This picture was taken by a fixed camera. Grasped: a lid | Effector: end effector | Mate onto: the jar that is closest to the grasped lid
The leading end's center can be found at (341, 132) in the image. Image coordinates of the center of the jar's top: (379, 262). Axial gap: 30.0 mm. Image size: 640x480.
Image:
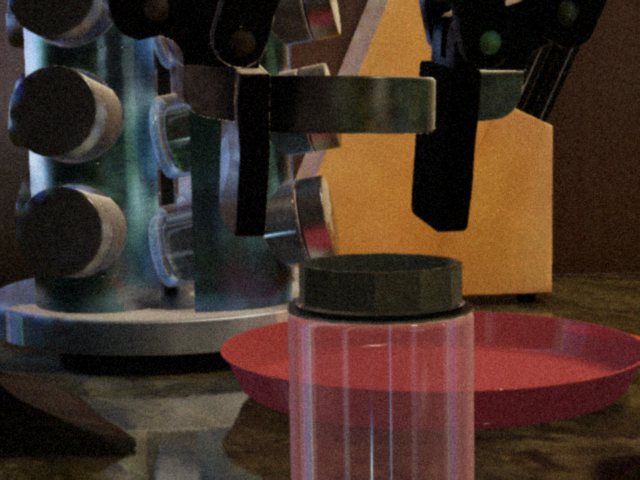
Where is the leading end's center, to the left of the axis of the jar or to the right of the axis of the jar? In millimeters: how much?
left, 8.4 mm
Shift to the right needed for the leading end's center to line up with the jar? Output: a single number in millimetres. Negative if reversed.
8.4
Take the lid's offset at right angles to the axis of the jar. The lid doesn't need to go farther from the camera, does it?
No, it doesn't.
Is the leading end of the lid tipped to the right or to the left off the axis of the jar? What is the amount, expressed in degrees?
left, 1°
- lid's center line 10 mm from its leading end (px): (342, 89)
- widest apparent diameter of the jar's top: 161 px
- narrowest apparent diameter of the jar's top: 20 px
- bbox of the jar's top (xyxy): [299, 253, 460, 272]
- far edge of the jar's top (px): (378, 253)
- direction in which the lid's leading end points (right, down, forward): [0.00, 0.99, 0.10]
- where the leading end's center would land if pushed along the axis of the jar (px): (343, 259)
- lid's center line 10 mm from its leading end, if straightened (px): (341, 89)
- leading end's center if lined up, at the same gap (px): (378, 131)
